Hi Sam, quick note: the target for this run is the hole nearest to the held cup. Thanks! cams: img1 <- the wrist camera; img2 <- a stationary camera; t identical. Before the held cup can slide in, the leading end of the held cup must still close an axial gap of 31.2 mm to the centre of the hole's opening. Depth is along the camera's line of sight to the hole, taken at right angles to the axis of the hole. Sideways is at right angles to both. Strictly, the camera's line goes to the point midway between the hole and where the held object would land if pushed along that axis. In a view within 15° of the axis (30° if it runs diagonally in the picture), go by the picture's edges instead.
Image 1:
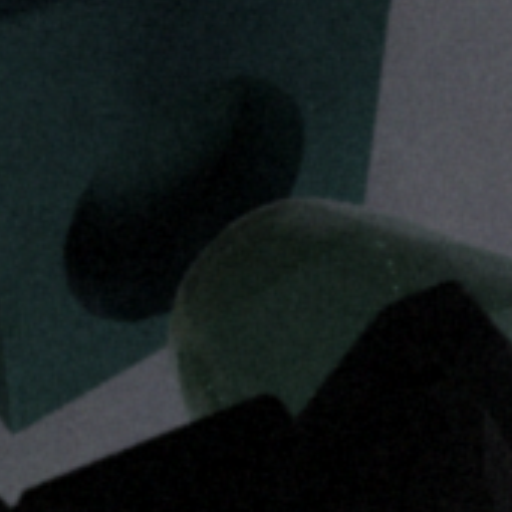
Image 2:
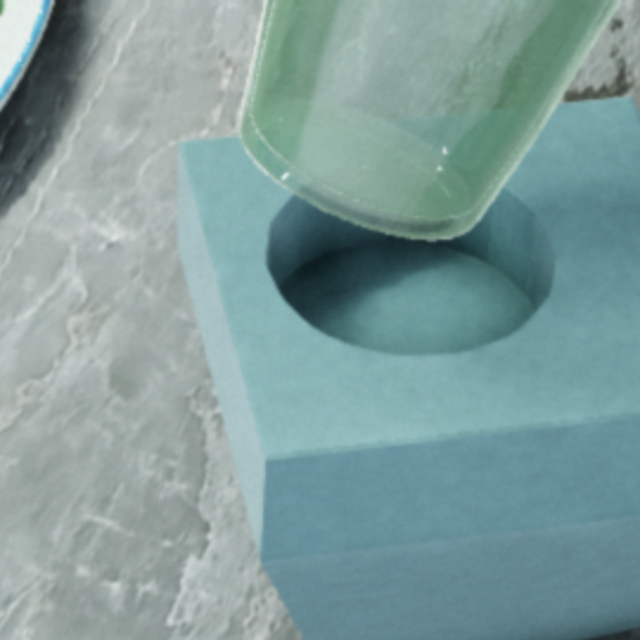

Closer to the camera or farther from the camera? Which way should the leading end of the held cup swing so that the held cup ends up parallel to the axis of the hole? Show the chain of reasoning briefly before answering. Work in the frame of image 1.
If it were straight, the held cup would be seen about 61° from end-on
It's seen about 35° from end-on
Its tail end leans 61 - 35 = 26° closer to the camera, so its leading end points farther from the camera
Answer: Closer
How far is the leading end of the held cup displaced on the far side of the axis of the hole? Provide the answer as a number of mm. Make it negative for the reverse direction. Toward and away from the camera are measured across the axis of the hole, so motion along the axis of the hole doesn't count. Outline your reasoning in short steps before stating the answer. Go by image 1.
Image 1: leading end at (286, 314), hole at (194, 201)
Image 2: leading end at (355, 177), hole at (410, 255)
Let g be the gap along the axis, d the offset away from image 1's camera, and s the offset downward in image 1
s ≈ 4.7 mm
In image 1 it looks 34.7 mm out along the axis: 0.81 g + 0.59 d - 0.01 s = 34.7
In image 2 it looks 17.1 mm out along the axis: 0.74 g - 0.5 d + 0.45 s = 17.1
Solving: g = 31.1 mm, d = 16.1 mm
Answer: 16.1
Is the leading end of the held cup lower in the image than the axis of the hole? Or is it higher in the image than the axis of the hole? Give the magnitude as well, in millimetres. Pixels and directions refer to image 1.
4.7 mm lower
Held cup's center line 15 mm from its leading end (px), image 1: (313, 340)
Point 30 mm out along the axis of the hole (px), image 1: (271, 273)
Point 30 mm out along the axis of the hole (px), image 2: (418, 161)
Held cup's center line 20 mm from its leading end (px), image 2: (387, 103)
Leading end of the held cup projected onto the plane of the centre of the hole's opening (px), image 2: (349, 275)
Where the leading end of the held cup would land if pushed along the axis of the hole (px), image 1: (208, 241)
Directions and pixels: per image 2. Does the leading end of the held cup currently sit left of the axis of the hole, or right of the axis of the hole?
Left
